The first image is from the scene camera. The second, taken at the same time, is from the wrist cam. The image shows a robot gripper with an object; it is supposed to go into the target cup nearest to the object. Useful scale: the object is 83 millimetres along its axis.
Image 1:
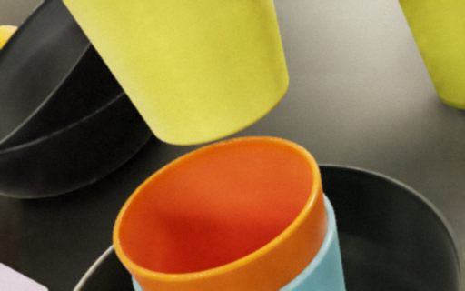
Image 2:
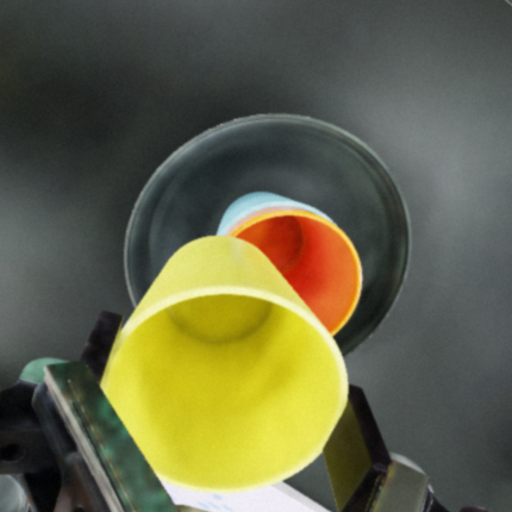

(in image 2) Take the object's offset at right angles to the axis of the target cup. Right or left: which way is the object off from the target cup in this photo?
It's off to the left.
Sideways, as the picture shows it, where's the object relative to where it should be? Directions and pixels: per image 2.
Too far left
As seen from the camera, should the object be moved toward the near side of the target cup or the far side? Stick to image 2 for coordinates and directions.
far
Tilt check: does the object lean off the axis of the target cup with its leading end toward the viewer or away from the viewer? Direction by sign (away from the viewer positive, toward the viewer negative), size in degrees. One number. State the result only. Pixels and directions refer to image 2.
-1
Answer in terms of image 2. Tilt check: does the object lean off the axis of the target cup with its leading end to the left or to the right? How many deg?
2 deg right
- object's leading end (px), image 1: [221, 105]
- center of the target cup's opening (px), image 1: [213, 200]
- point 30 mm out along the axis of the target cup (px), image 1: [184, 131]
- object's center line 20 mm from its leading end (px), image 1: [201, 59]
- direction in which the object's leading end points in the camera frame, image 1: [0.35, 0.81, 0.47]
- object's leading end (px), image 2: [218, 291]
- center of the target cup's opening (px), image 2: [285, 287]
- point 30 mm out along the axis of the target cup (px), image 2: [296, 311]
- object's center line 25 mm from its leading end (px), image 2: [219, 315]
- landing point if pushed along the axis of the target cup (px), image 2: [216, 277]
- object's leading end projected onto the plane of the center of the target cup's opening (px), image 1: [236, 143]
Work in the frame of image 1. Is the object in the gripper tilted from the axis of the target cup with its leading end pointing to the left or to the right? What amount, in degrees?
1 deg right
